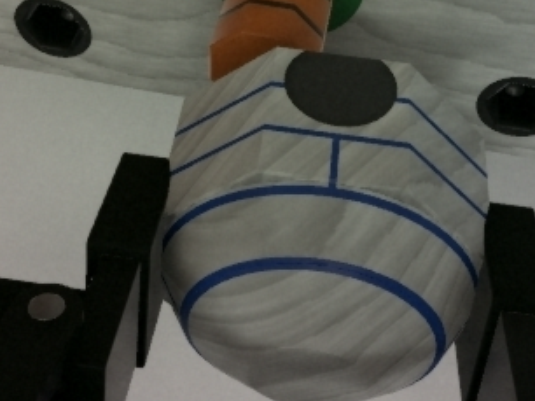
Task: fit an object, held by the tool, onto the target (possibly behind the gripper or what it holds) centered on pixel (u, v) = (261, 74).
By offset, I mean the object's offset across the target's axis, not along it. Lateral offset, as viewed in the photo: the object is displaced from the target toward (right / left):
Right
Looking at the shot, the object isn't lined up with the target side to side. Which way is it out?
Right
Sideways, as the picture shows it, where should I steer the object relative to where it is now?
Further left
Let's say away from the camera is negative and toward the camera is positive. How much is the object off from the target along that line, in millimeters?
-2.8 mm
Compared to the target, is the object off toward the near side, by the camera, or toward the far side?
Toward the far side, 2.8 mm.
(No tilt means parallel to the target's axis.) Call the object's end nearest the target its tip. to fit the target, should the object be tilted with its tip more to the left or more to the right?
right
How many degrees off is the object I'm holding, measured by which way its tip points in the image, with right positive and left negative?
-4°
